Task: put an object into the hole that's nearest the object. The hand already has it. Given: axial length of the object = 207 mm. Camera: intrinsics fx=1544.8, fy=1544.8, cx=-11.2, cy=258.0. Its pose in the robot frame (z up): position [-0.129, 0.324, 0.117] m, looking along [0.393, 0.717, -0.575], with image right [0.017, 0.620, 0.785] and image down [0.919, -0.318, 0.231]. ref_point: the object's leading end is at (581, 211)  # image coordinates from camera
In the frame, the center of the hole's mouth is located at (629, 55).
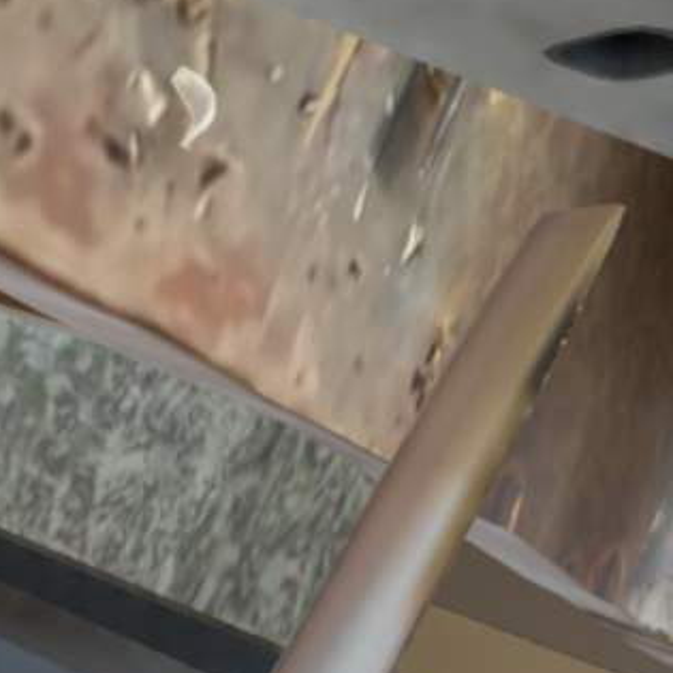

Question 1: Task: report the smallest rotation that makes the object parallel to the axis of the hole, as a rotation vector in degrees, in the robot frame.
[-4, -6, 10]

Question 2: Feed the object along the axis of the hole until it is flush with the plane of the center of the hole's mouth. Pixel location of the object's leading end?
(630, 55)

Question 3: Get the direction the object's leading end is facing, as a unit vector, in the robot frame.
[-0.73, 0.67, 0.13]

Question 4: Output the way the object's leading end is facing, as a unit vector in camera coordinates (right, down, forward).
[0.51, -0.85, 0.12]

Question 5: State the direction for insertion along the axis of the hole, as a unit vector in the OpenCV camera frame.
[0.32, -0.95, 0.06]

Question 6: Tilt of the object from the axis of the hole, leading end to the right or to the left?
Right

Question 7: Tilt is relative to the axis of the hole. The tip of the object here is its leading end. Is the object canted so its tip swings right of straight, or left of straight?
Right

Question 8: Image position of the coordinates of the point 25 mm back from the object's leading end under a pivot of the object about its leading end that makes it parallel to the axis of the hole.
(452, 618)

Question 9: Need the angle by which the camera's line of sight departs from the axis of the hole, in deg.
73.3°

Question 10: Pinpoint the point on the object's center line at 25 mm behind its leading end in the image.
(378, 584)

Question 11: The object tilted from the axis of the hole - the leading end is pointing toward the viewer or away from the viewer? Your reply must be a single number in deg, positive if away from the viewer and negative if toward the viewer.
7.4

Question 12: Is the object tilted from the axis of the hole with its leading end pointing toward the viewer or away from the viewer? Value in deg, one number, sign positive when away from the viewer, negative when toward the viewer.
7.4
